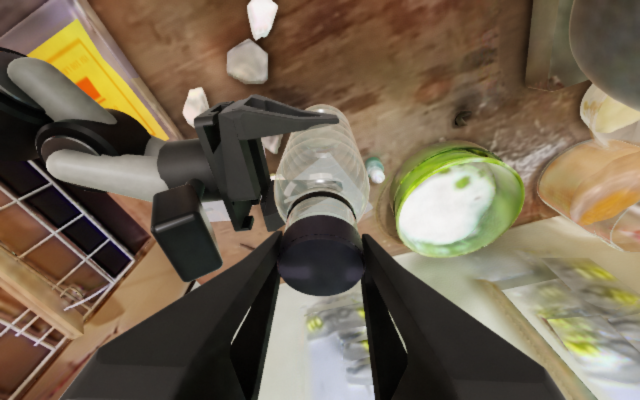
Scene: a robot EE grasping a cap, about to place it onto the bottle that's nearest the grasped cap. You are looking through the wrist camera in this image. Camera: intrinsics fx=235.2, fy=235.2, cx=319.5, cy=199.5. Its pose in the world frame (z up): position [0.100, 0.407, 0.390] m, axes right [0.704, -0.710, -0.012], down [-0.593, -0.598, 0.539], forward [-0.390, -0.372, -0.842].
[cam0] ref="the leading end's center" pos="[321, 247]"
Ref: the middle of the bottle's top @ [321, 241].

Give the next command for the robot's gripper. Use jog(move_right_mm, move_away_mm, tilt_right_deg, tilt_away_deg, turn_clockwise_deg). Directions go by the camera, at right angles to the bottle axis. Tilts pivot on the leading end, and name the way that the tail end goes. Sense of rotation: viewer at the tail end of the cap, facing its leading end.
jog(-0.2, 1.8, 1, 0, 0)

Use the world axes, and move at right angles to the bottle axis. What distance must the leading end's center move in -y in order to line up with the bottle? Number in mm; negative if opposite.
1

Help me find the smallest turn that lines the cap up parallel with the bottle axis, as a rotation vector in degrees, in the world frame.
[0, 1, 0]

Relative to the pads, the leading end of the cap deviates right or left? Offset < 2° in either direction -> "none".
none

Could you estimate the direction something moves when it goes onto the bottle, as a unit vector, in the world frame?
[0.00, 0.00, -1.00]

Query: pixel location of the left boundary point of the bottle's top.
[284, 240]

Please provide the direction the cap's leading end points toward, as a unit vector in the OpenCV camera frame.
[0.02, -0.54, 0.84]

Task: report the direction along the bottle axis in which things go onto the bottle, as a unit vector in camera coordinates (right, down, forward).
[0.01, -0.54, 0.84]

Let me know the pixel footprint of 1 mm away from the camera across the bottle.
1.5

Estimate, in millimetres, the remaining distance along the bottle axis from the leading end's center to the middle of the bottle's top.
6 mm

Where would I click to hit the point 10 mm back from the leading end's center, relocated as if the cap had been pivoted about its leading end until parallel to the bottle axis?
[321, 263]

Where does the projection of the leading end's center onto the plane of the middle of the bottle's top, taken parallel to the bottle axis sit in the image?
[321, 238]
